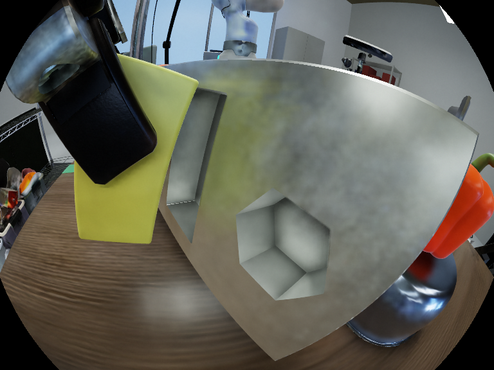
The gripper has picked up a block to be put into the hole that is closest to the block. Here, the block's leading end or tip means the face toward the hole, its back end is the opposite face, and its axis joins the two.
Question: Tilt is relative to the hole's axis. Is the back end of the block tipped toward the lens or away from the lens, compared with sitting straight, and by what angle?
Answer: Away from the lens, 5.6°
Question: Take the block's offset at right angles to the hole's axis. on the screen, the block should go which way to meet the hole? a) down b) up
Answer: a
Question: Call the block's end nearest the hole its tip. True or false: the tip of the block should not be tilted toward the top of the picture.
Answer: False
